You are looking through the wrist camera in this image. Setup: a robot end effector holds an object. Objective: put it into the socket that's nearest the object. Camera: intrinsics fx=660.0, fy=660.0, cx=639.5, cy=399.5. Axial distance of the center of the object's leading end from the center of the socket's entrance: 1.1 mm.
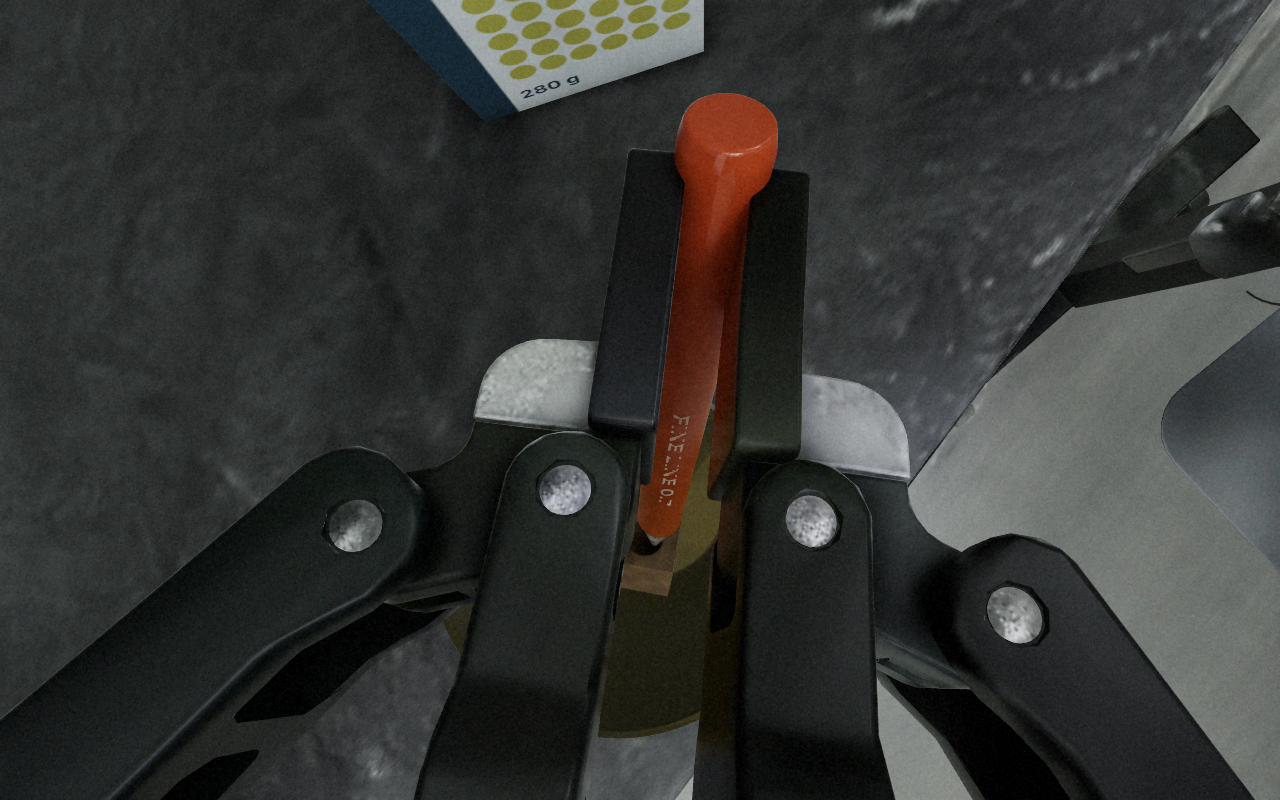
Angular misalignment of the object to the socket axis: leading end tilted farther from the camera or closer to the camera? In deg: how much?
Farther, 5°
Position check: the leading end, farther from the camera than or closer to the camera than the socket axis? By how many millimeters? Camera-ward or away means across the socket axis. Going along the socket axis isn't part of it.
Closer, 2.2 mm
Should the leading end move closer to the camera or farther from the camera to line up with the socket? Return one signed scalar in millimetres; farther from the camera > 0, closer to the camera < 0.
+2.2
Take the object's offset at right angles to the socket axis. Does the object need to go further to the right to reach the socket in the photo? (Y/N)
N
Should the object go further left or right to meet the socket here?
left
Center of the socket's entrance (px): (644,537)
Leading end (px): (654,543)
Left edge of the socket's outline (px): (625,534)
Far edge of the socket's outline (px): (646,519)
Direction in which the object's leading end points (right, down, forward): [-0.04, 0.51, 0.86]
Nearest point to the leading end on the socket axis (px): (644,535)
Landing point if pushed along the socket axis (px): (654,545)
